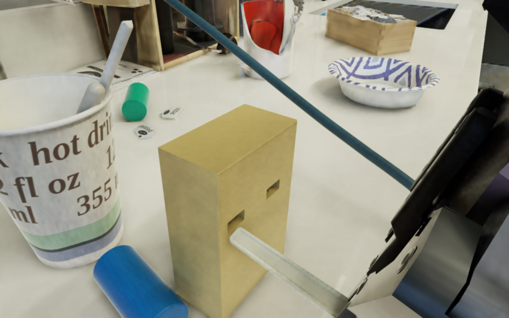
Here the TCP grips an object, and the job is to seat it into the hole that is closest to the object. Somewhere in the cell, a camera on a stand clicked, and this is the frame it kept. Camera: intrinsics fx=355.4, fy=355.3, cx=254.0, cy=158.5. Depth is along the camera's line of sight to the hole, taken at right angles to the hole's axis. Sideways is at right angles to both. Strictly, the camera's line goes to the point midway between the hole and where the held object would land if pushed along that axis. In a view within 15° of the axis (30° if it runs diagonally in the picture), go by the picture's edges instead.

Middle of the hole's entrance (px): (236, 221)
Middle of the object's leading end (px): (233, 233)
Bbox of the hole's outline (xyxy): [227, 208, 244, 234]
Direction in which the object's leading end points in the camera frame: [-0.80, -0.47, 0.37]
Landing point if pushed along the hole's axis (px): (230, 231)

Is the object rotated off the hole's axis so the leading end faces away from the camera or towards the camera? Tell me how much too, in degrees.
Towards, 8.4°

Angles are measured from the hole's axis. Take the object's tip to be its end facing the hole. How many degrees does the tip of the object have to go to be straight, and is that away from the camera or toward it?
8.4°, away from the camera

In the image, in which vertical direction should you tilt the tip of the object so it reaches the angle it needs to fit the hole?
Down

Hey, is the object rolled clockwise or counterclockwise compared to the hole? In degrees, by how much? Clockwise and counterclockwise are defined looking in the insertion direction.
Counterclockwise, 17.3°

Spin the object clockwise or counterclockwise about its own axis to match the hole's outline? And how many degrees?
Clockwise, 17.3°

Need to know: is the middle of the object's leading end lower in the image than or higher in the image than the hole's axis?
Lower

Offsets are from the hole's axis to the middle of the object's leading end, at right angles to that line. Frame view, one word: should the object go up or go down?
up
